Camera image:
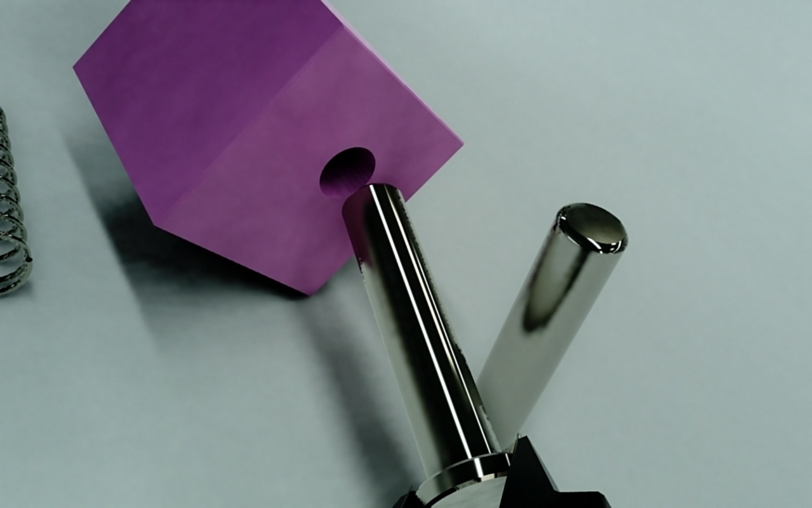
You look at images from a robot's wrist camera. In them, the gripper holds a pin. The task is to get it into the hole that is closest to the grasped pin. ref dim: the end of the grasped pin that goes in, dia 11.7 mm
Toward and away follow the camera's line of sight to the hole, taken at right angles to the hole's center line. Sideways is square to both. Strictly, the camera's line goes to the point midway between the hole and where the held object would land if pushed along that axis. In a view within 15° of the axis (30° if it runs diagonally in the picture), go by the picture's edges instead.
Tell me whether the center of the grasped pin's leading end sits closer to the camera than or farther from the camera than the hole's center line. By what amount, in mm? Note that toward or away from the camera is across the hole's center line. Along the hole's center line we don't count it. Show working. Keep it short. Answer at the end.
Leading end at (370, 201), hole at (347, 173)
Gap along the axis ≈ 11.0 mm
Pushed straight in, it lands at (343, 166)
Its miss has a component of 8.3 px closer to the camera
Scale that way ≈ 3.43 px/mm
Offset = 8.3 / 3.43 = 2.4 mm
Answer: 2.4 mm closer
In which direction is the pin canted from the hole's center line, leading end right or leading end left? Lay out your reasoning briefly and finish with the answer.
Leading end at (370, 201)
50 mm back along its center line: (458, 447)
If it were straight, that would be at (531, 406)
The difference has a component of 82.8 px left
At about 6.65 px/mm, that's 82.8 / 6.65 = 12.5 mm
Its back end leans asin(12.5 / 50) = 14° that way, so its leading end points right
Answer: Right
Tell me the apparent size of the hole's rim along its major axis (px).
63
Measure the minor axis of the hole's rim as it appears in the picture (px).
42
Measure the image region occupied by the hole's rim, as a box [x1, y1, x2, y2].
[319, 147, 375, 198]
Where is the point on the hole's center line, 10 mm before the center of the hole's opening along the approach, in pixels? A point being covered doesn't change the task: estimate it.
(372, 204)
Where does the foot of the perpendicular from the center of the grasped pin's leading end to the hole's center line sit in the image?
(375, 208)
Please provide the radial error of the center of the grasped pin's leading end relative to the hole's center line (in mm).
2.4
